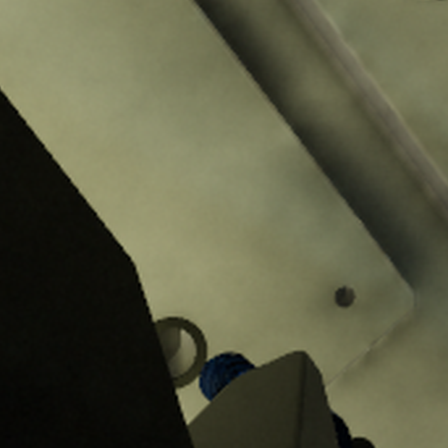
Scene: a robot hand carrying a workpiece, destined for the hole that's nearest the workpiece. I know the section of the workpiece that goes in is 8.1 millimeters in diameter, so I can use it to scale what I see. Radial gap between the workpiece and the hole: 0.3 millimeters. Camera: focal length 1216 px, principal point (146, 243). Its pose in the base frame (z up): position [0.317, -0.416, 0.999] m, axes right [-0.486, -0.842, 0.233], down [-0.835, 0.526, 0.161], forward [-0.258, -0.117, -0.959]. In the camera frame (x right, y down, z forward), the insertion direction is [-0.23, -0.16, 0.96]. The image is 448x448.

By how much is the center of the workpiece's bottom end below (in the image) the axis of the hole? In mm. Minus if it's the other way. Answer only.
-3.8
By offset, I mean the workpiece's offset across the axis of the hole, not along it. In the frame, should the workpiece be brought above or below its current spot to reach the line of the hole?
Below
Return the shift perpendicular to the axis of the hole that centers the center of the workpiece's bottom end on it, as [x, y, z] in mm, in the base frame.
[-3.1, 2.3, 0.0]
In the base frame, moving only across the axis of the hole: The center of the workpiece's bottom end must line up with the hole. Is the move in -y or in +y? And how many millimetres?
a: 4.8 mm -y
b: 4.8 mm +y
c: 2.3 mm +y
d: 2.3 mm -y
c
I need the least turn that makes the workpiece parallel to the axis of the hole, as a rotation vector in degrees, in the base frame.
[-1, 6, 0]
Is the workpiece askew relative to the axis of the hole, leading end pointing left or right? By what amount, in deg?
Can't tell exactly from this view: probably between 33° left and 4° right. I'd look again from closer, or from another side.
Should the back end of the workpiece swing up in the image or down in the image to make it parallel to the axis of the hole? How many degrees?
Unclear from this view: probably between 21° up and 15° down. I'd look again from closer, or from another side.
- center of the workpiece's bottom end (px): (224, 377)
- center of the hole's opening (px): (171, 353)
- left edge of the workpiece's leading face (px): (197, 379)
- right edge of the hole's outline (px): (197, 352)
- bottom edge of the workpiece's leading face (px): (223, 403)
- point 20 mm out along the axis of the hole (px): (204, 386)
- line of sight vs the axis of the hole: 21°
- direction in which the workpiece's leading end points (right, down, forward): [-0.30, -0.24, 0.92]
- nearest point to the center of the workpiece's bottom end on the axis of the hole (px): (221, 402)
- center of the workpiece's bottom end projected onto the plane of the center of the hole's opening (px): (174, 331)
